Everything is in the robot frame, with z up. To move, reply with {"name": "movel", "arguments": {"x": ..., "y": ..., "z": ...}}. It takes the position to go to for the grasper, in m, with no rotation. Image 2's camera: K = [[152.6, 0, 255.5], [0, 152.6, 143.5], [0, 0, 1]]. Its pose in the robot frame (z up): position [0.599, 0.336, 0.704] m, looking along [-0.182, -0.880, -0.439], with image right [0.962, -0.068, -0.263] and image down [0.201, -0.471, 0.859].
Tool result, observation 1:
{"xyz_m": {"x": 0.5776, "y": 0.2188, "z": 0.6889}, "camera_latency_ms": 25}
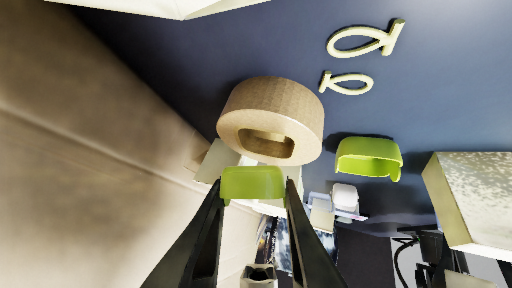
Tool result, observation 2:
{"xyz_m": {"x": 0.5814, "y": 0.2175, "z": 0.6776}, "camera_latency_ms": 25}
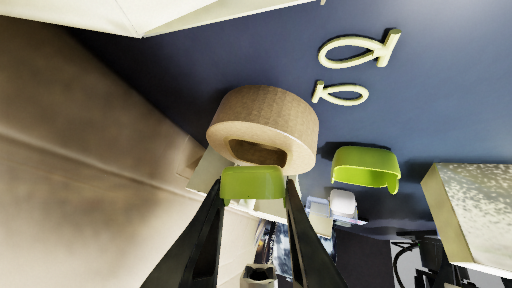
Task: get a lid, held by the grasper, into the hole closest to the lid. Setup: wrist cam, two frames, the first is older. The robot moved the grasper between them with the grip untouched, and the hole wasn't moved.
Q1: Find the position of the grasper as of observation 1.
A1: {"x": 0.5776, "y": 0.2188, "z": 0.6889}
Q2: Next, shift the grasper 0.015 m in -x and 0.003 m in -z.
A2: {"name": "movel", "arguments": {"x": 0.5664, "y": 0.2175, "z": 0.6746}}
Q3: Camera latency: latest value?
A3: 25 ms
